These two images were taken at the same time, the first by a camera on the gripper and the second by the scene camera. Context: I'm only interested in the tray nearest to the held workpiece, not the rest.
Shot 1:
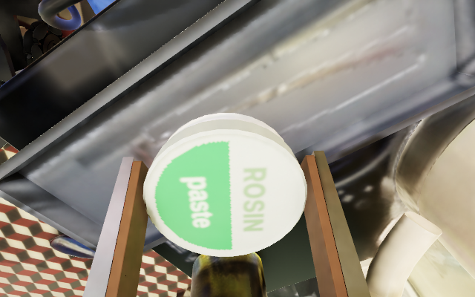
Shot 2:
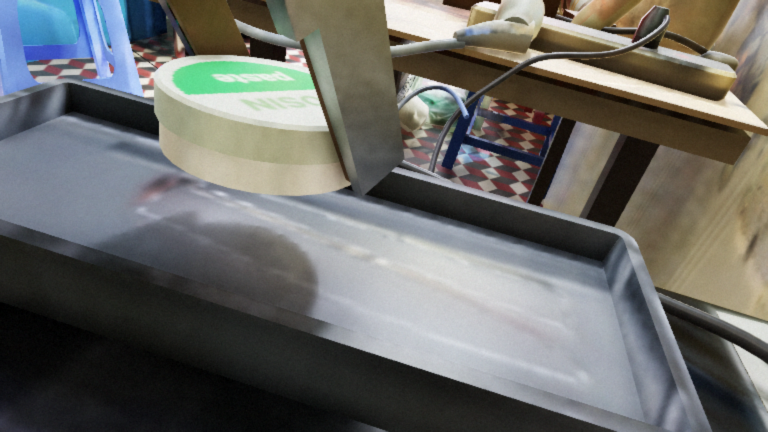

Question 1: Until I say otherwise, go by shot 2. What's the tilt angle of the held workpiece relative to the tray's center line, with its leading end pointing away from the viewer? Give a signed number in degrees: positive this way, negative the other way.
-4
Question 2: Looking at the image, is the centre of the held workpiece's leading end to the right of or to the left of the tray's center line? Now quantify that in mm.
5.8 mm left
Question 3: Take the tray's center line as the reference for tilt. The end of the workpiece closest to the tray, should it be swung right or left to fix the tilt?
It should be swung right.
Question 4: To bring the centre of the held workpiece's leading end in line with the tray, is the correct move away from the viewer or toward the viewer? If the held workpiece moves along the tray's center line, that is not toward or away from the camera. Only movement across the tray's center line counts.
away
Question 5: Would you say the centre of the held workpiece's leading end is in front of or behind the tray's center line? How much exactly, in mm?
4.3 mm in front
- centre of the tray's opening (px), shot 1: (224, 135)
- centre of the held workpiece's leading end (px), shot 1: (226, 175)
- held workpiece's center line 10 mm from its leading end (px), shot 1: (226, 190)
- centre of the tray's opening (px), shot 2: (284, 205)
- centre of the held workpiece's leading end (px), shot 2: (268, 147)
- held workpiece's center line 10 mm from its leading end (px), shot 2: (272, 114)
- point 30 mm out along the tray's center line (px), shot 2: (290, 121)
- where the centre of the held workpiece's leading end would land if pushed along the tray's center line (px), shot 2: (265, 212)
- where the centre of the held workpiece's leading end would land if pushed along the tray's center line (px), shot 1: (225, 147)
